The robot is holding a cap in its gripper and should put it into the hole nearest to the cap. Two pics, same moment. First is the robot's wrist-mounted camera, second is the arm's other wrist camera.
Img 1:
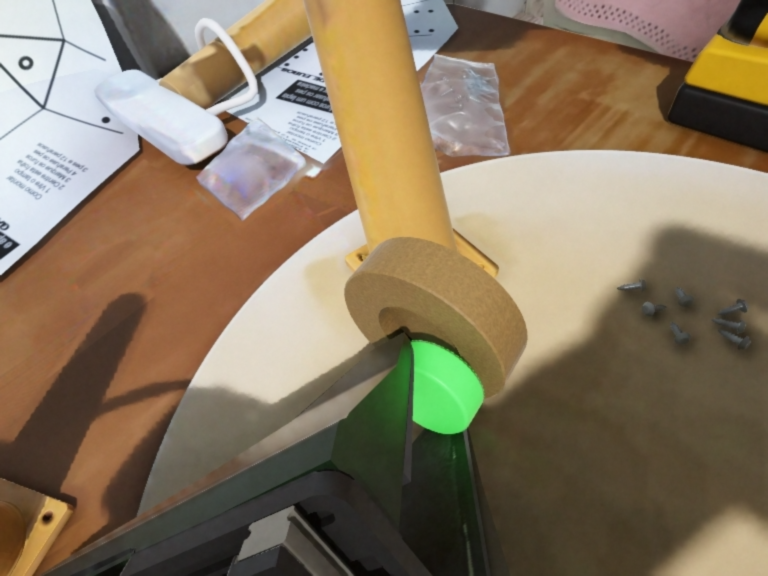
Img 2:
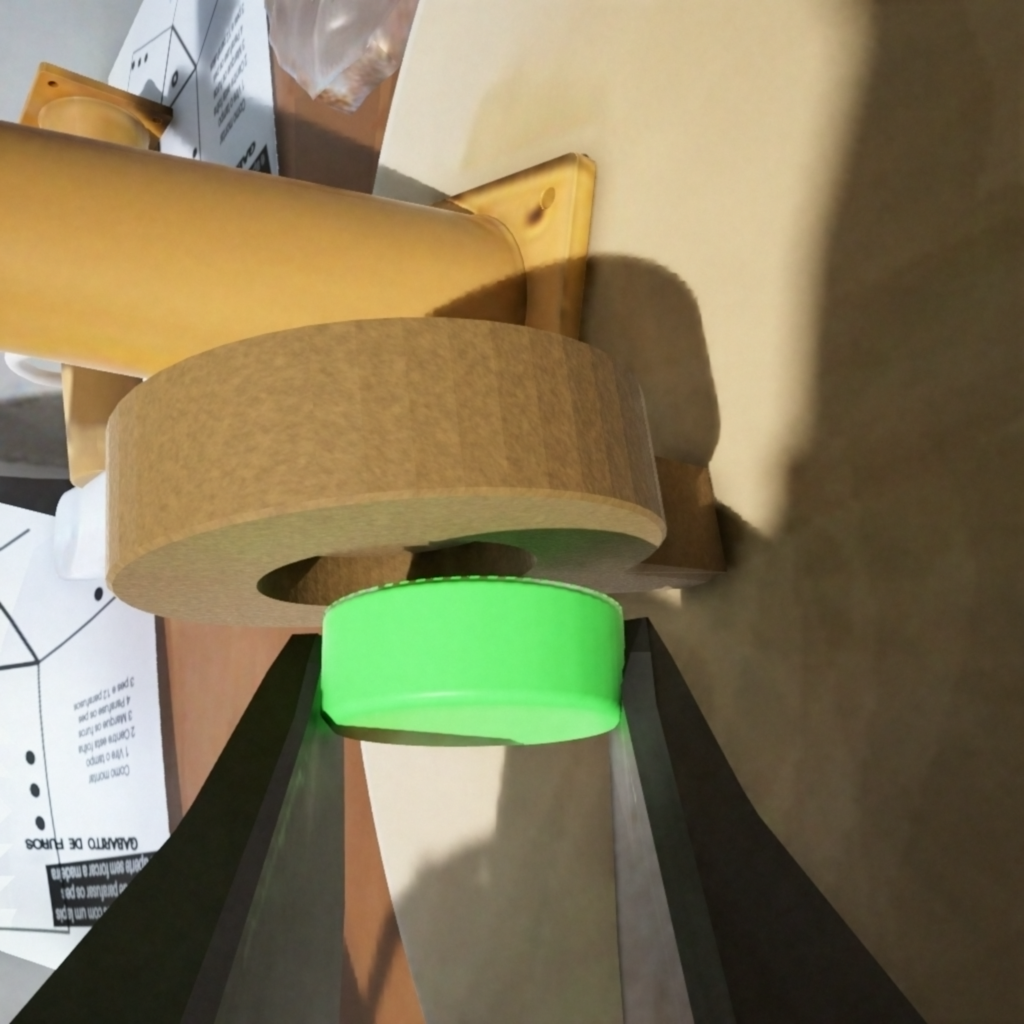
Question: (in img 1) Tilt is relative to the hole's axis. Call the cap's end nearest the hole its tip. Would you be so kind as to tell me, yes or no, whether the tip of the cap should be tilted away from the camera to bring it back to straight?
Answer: No
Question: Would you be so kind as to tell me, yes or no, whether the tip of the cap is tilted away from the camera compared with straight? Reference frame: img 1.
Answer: Yes
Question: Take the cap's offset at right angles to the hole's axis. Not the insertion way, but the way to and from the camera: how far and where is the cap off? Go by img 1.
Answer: 3.2 mm too close to the camera
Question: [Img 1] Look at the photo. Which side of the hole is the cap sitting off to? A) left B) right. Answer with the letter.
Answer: B
